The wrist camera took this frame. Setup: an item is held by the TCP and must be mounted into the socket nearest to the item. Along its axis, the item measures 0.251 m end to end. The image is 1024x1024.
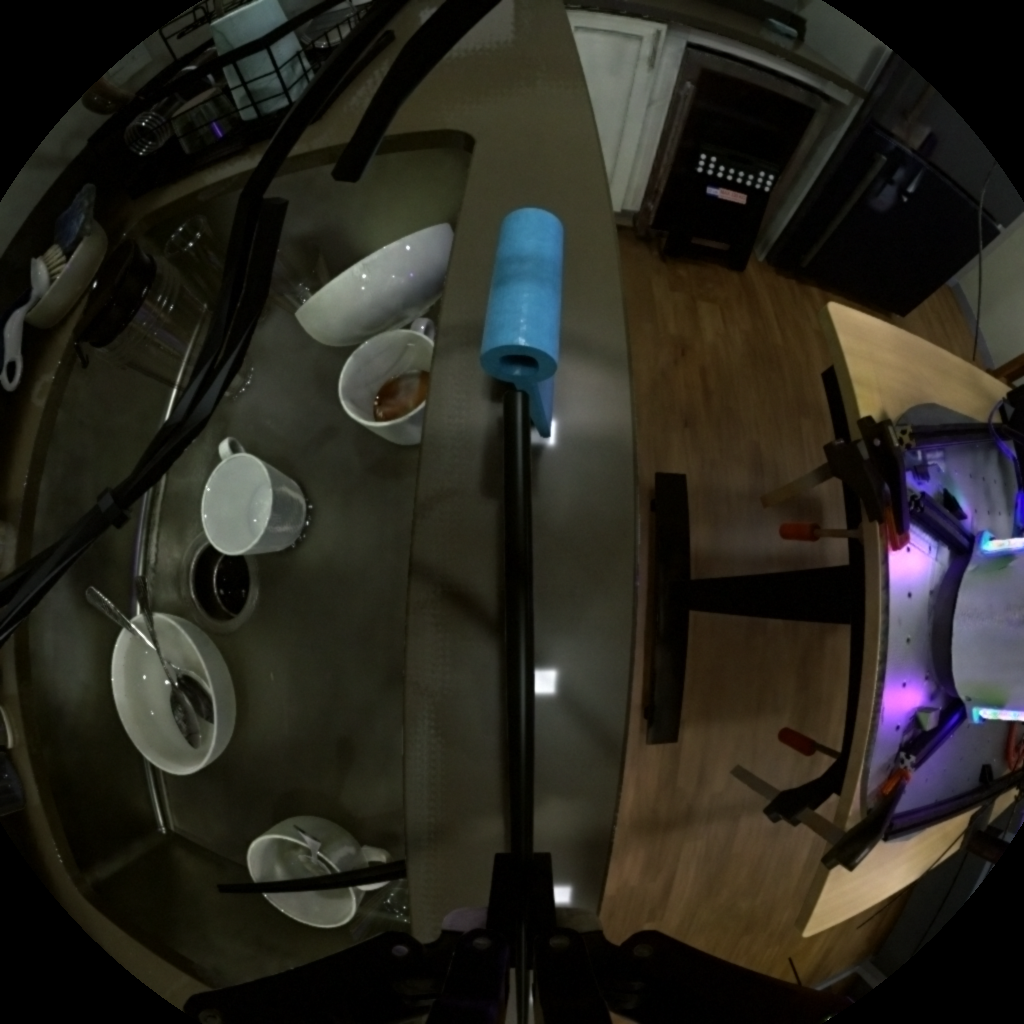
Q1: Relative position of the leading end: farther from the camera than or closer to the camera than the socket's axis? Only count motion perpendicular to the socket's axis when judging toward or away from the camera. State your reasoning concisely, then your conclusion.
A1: Leading end at [516, 393], socket at [518, 365]
Gap along the axis ≈ 7.1 mm
Pushed straight in, it lands at [518, 373]
Its miss has a component of 7.5 px farther from the camera
Scale that way ≈ 1.65 px/mm
Offset = 7.5 / 1.65 = 4.5 mm
=> Farther
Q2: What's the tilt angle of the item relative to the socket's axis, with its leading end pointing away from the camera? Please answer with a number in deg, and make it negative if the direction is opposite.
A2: 1
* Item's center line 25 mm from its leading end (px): [517, 474]
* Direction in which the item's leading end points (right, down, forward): [-0.01, -0.98, 0.18]
